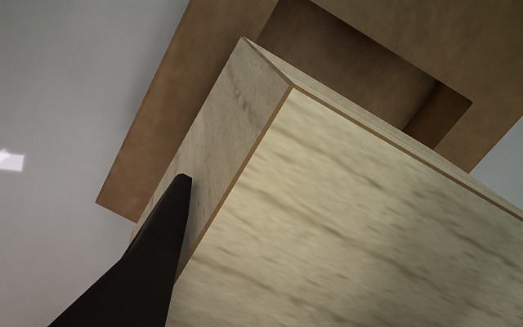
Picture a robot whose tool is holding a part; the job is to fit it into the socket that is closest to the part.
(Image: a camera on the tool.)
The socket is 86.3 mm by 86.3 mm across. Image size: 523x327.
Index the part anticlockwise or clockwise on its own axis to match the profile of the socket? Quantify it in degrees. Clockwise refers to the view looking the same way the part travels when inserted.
Anticlockwise, 1°
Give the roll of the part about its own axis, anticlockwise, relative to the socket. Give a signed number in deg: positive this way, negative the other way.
-1
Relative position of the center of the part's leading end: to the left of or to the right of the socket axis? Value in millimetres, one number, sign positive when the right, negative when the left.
-15.4
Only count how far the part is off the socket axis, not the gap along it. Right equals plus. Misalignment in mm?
-15.4 mm
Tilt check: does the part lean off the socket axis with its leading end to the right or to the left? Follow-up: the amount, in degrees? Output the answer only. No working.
Left, 13°
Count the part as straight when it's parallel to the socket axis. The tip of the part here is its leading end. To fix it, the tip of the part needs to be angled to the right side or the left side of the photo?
It needs to be angled to the right side.
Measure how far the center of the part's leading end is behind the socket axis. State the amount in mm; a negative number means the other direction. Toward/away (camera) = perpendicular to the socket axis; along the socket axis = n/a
+10.4
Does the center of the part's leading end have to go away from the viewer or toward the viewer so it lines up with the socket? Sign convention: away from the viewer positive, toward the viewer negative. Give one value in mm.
-10.4
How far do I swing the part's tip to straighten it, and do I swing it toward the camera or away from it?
7°, toward the camera
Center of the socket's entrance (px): (321, 134)
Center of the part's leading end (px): (282, 191)
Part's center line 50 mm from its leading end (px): (314, 263)
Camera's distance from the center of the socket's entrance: 20.0 cm
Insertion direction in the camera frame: [0.09, -0.46, 0.88]
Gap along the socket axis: 29.9 mm
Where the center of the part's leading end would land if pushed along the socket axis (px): (285, 155)
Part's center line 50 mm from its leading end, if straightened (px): (273, 282)
